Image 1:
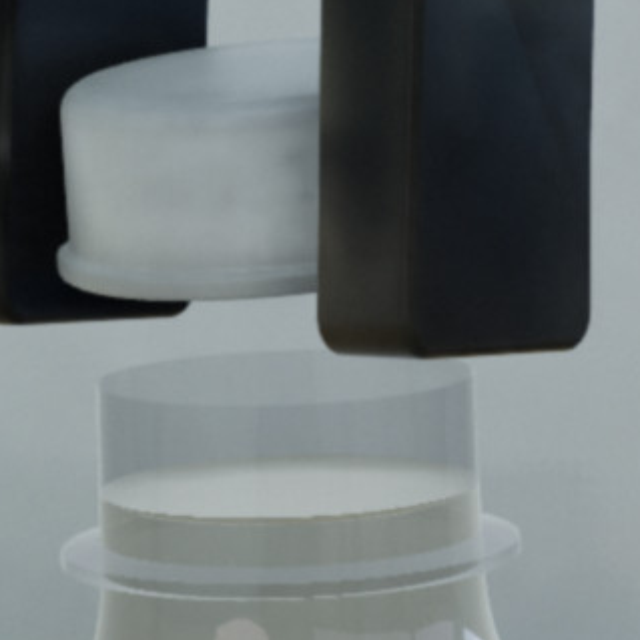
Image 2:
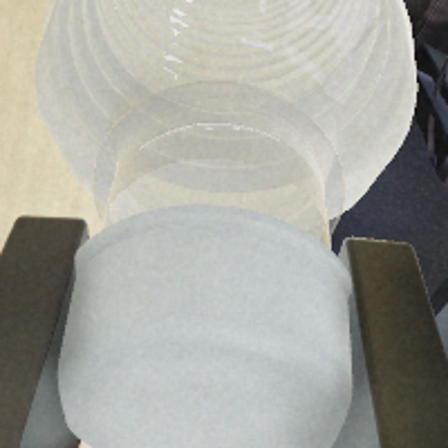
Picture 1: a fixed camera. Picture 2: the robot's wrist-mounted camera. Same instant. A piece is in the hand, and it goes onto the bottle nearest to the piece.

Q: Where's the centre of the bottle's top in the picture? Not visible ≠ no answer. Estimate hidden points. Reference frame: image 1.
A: (289, 485)

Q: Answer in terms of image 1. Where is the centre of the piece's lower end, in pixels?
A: (278, 251)

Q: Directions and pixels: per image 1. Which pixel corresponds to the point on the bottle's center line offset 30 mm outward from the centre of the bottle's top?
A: (275, 35)

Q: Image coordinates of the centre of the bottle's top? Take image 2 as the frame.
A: (217, 216)

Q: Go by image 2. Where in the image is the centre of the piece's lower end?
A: (208, 313)

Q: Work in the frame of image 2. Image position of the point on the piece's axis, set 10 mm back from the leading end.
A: (202, 400)

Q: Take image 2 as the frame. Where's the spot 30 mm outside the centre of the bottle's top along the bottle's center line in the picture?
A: (203, 436)

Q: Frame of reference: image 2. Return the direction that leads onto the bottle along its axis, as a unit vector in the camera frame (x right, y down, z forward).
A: [0.05, -0.76, 0.64]

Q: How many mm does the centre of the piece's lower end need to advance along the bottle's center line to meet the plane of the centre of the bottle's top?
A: 15.6 mm

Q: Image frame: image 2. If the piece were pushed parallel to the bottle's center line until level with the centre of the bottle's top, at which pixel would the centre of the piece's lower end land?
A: (215, 216)

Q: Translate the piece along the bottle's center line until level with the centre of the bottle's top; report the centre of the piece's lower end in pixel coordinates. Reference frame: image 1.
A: (286, 485)

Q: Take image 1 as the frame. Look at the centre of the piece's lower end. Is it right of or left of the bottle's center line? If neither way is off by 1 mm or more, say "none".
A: none

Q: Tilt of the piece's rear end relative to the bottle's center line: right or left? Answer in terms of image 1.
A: Left

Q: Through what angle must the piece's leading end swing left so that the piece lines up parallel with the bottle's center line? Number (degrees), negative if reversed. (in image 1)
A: 3

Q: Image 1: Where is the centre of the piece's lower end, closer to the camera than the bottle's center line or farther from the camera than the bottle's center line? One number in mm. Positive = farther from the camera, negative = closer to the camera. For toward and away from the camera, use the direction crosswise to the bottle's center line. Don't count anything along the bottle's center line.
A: 0.1

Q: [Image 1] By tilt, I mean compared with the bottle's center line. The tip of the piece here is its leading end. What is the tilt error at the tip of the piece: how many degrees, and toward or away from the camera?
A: 5° away from the camera

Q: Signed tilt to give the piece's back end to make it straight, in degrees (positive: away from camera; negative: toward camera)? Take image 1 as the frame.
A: +5°
